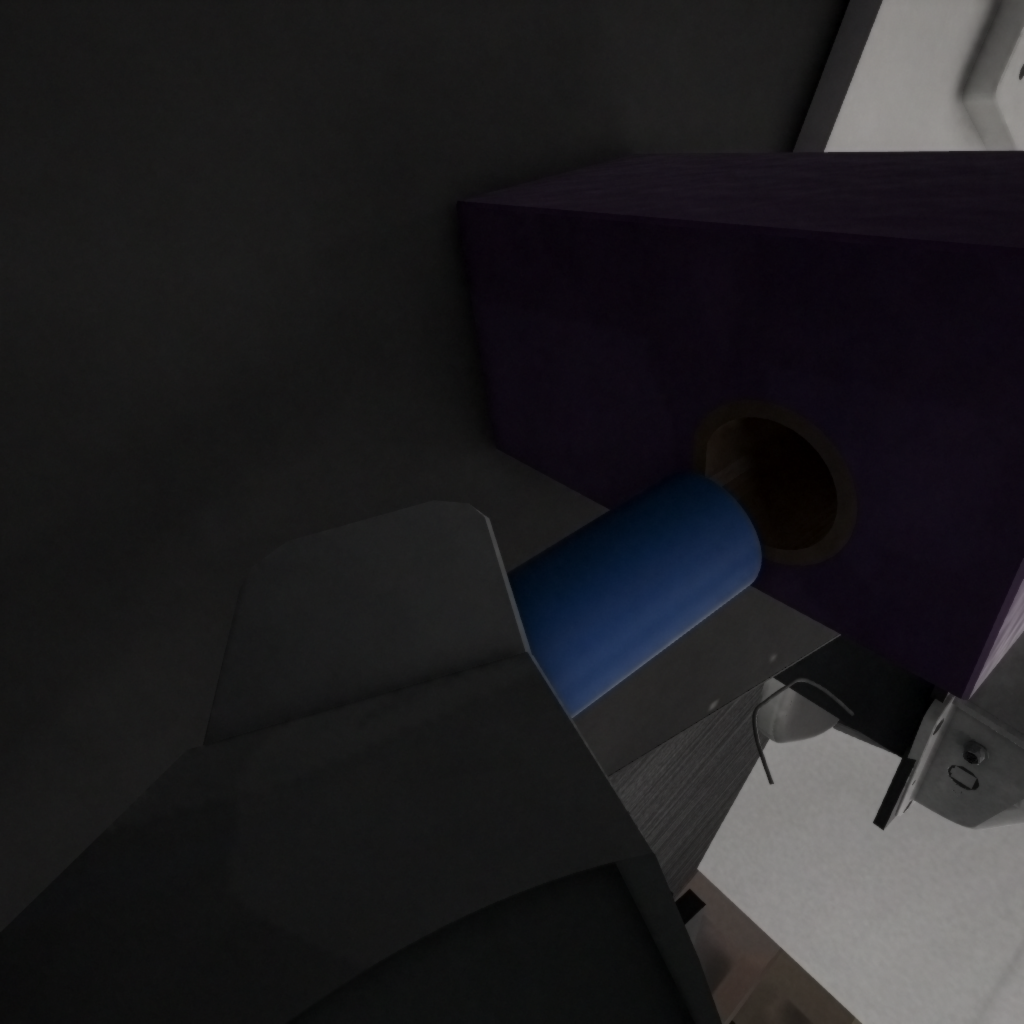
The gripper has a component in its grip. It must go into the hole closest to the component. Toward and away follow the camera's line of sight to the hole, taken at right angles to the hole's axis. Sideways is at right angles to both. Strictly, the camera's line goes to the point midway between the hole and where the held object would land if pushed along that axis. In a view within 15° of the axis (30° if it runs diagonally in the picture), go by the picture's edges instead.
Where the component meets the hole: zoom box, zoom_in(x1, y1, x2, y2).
zoom_in(380, 230, 860, 710)
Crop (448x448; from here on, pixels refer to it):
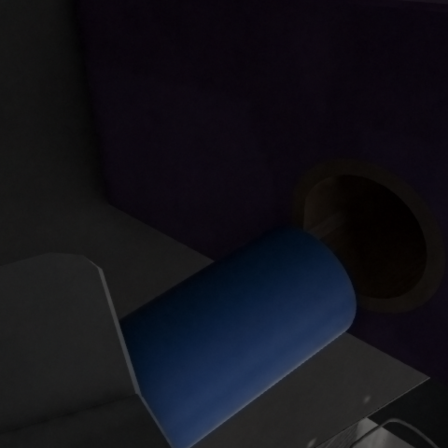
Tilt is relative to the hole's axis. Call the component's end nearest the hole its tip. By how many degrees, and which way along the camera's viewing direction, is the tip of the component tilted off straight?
5.0° toward the camera
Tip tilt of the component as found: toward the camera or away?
As found, the tip is tilted 5.0° toward the camera.
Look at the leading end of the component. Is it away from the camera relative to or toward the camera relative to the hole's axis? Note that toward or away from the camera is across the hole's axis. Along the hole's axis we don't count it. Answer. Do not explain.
away
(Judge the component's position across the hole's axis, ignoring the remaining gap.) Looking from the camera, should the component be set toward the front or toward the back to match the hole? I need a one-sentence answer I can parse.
It should be set toward the front.
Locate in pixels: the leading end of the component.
[307, 277]
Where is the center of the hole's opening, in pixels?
[359, 237]
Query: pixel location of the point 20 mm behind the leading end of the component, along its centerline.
[180, 363]
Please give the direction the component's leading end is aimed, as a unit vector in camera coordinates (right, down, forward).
[0.81, -0.46, 0.36]
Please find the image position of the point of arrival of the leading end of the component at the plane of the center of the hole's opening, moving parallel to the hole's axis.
[347, 249]
